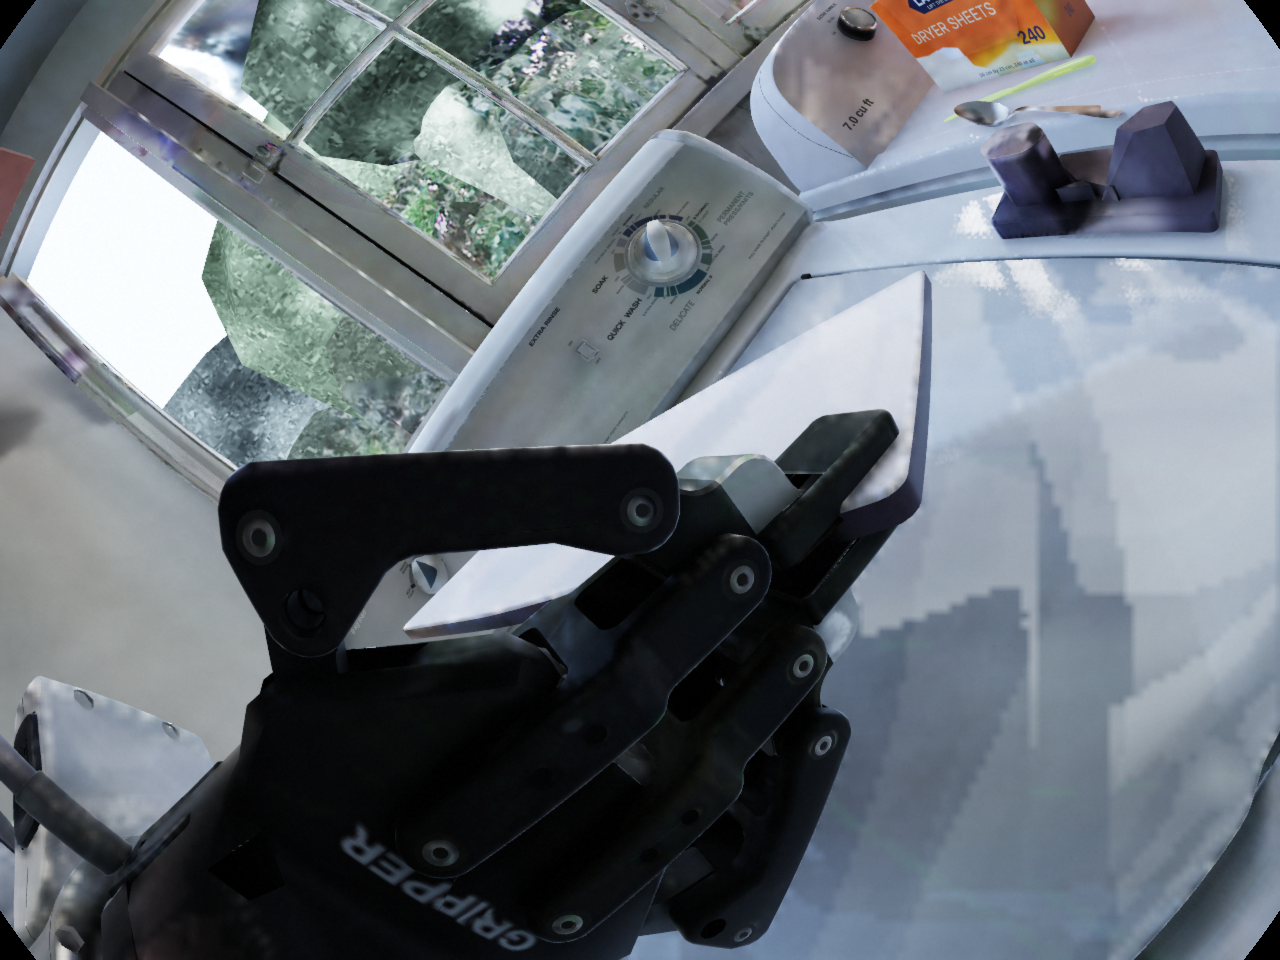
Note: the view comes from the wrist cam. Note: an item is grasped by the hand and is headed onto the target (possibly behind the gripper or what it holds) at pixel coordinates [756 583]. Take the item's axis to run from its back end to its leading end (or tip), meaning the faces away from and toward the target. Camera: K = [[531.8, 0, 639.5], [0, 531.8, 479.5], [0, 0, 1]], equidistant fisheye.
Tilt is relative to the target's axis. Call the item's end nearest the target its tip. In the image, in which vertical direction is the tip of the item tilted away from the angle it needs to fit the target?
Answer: Down
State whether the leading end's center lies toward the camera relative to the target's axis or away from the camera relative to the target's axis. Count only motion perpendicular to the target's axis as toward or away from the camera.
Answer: away
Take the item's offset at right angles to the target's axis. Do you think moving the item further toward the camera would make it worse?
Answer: No
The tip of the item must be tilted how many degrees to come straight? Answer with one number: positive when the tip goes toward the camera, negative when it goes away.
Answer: -7.8°
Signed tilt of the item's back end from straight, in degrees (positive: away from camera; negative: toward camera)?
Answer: +7.8°
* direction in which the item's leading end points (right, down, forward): [0.60, 0.77, 0.21]
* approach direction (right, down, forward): [0.76, 0.54, 0.36]
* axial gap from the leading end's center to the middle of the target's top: 80 mm
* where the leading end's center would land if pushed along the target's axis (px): [750, 579]
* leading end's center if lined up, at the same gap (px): [629, 495]
